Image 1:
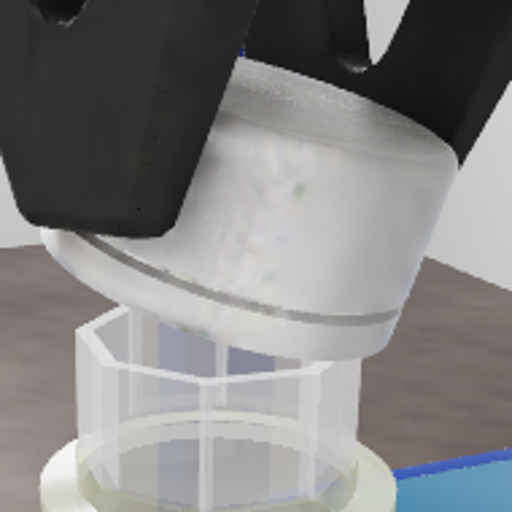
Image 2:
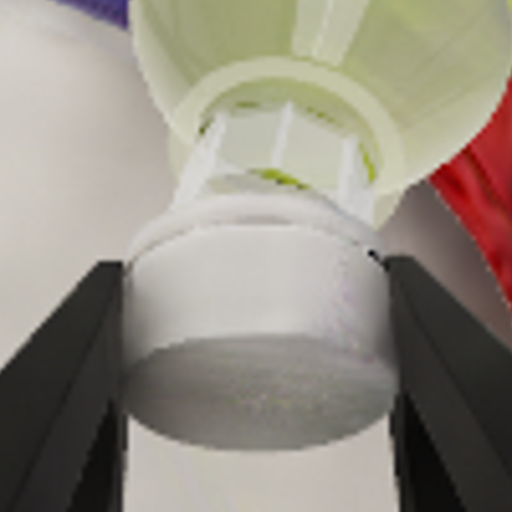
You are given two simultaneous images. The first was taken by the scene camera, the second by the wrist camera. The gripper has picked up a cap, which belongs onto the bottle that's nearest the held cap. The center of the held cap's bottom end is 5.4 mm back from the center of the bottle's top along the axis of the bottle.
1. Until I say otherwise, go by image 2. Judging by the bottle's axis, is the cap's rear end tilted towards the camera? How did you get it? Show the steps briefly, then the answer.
If it were straight, the cap would be seen about 46° from end-on
It's seen about 59° from end-on
Its rear end leans 59 - 46 = 13° away from the camera, so its leading end points towards the camera
Answer: no
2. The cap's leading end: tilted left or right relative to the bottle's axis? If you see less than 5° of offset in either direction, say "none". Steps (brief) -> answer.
Leading end at (256, 268)
10 mm back along its center line: (257, 349)
If it were straight, that would be at (240, 335)
The difference has a component of 19.3 px right
At about 9.17 px/mm, that's 19.3 / 9.17 = 2.1 mm
Its rear end leans asin(2.1 / 10) = 12° that way, so its leading end points left
Answer: left
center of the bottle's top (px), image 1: (217, 333)
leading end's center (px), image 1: (214, 275)
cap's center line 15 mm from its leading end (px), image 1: (273, 105)
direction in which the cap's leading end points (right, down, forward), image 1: [-0.25, 0.87, 0.43]
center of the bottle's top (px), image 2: (267, 237)
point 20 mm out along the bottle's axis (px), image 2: (236, 370)
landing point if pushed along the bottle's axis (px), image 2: (263, 236)
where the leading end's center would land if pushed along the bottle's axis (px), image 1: (213, 334)
